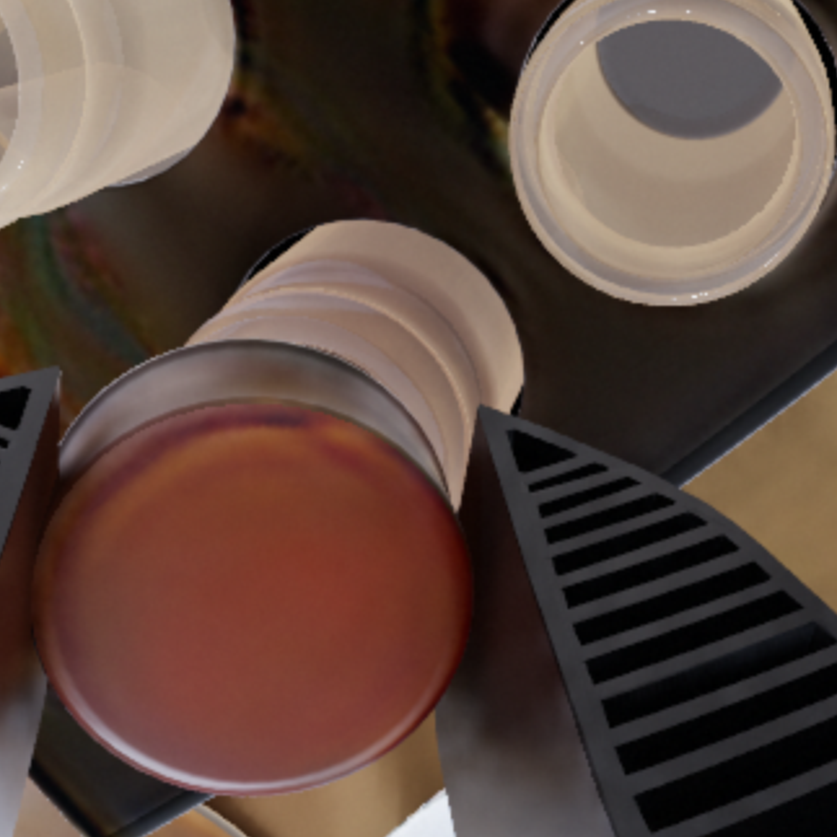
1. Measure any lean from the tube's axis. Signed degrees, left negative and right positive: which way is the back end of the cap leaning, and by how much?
+19°

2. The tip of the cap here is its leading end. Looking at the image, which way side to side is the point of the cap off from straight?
Left

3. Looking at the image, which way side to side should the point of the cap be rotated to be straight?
Right

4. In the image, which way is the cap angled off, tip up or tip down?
Tip down

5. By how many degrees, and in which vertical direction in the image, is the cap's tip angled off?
3° down
